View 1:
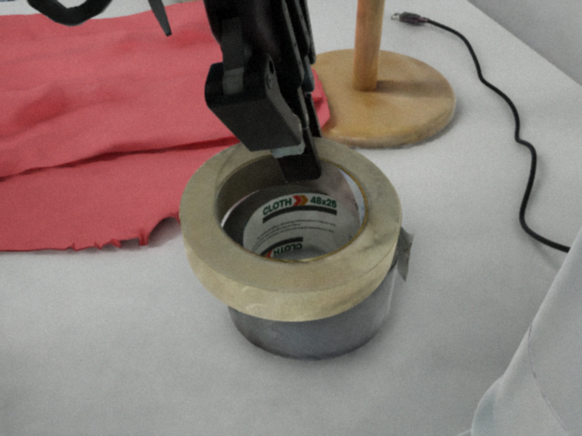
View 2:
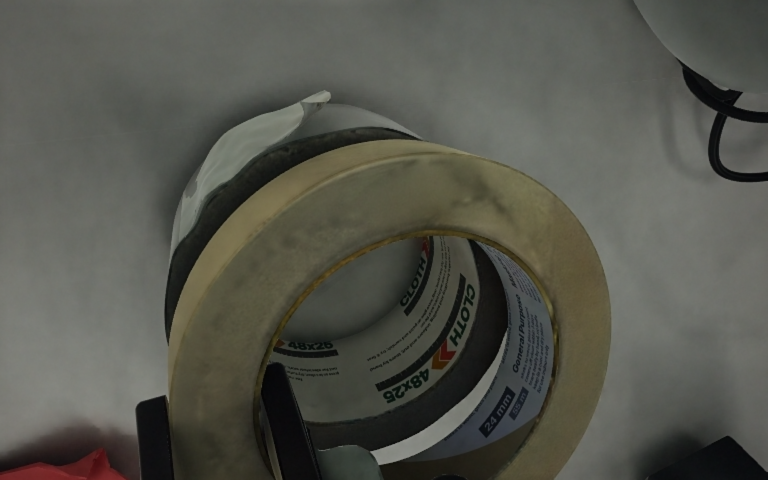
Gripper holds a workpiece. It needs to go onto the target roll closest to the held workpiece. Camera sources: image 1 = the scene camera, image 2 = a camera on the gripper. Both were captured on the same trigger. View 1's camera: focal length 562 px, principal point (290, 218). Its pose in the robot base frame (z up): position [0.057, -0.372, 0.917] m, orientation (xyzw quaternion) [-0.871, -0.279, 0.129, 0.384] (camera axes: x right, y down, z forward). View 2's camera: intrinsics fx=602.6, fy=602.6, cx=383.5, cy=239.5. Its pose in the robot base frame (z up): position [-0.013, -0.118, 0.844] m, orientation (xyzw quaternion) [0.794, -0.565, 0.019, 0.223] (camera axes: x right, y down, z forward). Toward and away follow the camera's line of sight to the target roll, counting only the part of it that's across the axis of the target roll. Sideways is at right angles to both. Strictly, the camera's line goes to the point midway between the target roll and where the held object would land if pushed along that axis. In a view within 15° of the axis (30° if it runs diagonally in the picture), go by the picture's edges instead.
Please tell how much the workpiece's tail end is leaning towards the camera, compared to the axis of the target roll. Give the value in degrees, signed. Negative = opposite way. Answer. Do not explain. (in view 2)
2
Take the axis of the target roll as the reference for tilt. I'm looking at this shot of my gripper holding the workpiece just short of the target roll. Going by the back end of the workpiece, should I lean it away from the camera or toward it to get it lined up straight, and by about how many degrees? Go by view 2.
Away from the camera, 2°
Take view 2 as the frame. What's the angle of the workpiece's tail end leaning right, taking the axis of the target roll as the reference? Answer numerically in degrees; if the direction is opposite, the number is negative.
5
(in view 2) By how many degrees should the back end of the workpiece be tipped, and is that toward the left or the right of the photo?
5°, toward the left.
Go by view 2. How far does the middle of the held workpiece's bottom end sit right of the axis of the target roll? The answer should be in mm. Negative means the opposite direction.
2.4
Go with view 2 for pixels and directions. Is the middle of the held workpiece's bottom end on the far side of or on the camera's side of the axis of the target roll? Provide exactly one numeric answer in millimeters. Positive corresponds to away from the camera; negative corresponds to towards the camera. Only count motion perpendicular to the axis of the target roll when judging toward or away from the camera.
11.8
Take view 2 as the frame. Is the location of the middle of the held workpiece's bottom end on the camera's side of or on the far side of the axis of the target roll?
far side
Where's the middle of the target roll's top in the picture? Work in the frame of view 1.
(309, 234)
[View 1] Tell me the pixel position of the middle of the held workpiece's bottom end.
(289, 233)
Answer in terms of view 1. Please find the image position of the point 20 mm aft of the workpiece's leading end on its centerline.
(290, 208)
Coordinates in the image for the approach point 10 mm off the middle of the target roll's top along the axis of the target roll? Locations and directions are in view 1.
(309, 221)
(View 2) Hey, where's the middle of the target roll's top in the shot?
(355, 309)
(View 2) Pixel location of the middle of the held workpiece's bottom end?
(386, 345)
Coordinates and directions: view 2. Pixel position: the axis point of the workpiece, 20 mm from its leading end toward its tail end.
(413, 379)
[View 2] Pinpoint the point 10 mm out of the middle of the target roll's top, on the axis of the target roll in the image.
(364, 326)
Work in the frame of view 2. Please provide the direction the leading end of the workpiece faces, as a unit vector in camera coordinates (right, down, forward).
[-0.35, -0.27, 0.90]
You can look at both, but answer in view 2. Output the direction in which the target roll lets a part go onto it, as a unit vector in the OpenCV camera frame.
[-0.28, -0.33, 0.90]
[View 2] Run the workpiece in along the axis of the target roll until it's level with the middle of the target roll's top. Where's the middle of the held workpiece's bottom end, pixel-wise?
(380, 336)
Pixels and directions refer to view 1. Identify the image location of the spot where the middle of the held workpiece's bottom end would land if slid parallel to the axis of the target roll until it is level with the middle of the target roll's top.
(289, 240)
